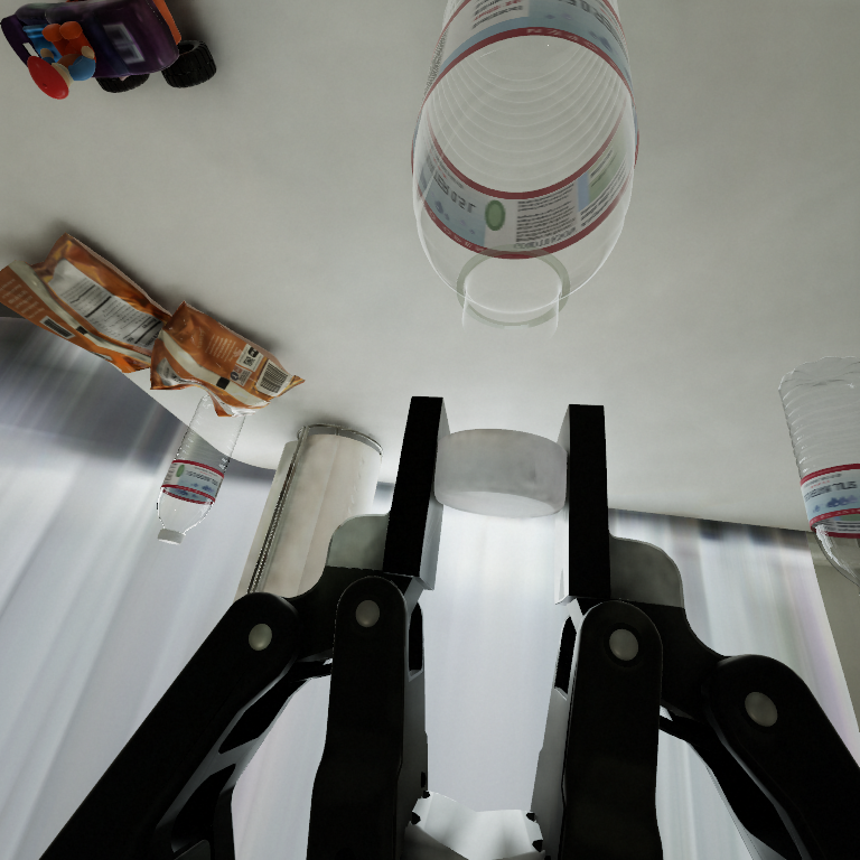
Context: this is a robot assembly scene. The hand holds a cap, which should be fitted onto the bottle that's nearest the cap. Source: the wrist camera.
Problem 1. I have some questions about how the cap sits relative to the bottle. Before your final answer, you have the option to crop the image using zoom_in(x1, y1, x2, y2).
zoom_in(320, 190, 710, 580)
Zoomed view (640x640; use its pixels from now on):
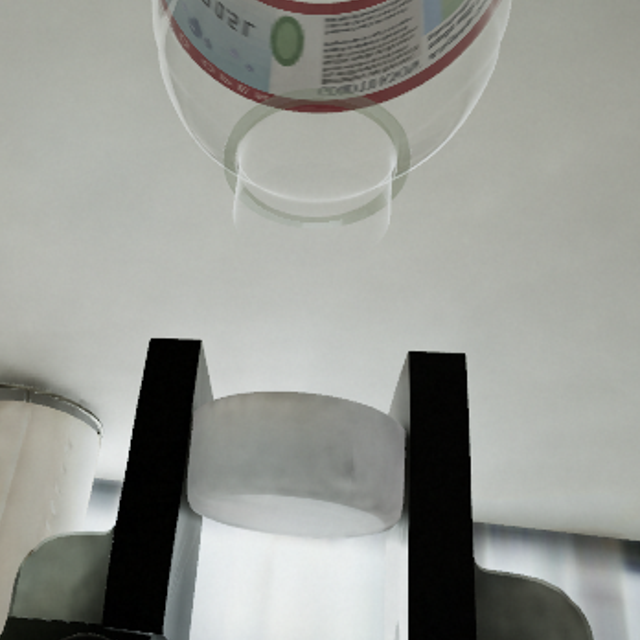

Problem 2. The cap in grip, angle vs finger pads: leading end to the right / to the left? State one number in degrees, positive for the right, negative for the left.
1

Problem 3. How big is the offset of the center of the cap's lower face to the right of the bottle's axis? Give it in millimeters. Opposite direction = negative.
0.6

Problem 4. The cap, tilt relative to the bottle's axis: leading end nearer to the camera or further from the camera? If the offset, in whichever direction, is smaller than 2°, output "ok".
Nearer

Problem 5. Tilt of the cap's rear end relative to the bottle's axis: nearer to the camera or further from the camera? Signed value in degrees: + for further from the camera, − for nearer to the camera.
5

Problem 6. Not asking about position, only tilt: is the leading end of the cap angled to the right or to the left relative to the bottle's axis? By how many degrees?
Left, 1°

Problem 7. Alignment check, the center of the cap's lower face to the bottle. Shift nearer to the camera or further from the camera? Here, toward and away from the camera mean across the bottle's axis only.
Nearer

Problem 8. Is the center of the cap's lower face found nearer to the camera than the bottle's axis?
No

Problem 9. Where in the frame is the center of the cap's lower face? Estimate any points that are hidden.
[295, 430]

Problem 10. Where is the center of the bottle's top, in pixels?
[309, 219]

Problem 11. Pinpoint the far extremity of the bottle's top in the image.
[305, 268]

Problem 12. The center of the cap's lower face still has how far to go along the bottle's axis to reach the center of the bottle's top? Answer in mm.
31.0 mm

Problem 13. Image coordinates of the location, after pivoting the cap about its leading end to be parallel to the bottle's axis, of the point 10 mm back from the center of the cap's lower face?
[289, 502]

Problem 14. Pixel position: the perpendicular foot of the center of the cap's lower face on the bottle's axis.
[292, 411]

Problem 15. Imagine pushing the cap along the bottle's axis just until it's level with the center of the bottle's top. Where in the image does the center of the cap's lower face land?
[311, 245]

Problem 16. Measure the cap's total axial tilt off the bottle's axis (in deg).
6°
